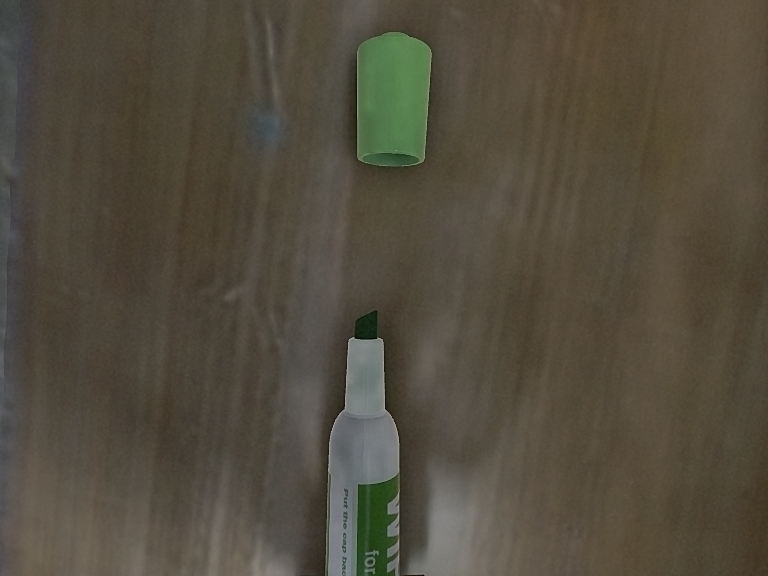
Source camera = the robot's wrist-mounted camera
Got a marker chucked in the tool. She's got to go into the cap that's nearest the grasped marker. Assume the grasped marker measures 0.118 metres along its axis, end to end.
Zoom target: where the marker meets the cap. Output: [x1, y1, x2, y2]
[180, 10, 620, 450]
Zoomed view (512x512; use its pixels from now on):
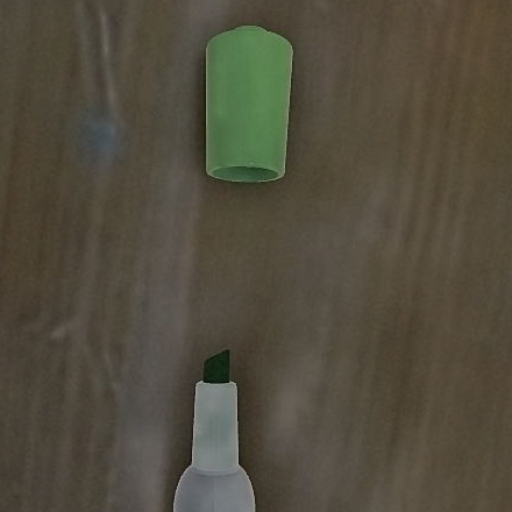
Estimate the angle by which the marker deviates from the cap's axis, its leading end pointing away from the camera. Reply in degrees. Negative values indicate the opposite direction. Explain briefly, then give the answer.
If it were straight, the marker would be seen about 97° from end-on
It's seen about 93° from end-on
Its rear end leans 97 - 93 = 4° towards the camera, so its leading end points away from the camera
=> 4
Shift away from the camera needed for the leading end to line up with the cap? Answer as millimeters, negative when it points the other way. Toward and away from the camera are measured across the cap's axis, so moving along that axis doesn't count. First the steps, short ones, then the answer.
Leading end at (221, 348), cap at (245, 174)
Gap along the axis ≈ 34.8 mm
Pushed straight in, it lands at (226, 168)
Its miss has a component of 5.3 px towards the camera
Scale that way ≈ 1.15 px/mm
Offset = 5.3 / 1.15 = 4.6 mm
=> 4.6
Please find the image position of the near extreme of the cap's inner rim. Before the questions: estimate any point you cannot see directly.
(246, 166)
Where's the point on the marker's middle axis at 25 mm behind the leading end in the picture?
(219, 475)
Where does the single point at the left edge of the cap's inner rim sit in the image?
(211, 173)
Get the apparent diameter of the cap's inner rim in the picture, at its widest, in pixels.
67 px
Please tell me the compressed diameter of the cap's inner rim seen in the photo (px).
15 px
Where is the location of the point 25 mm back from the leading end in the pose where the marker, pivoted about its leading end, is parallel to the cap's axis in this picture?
(217, 472)
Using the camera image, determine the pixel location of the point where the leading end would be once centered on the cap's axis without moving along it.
(239, 346)
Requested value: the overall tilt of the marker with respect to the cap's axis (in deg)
4 degrees
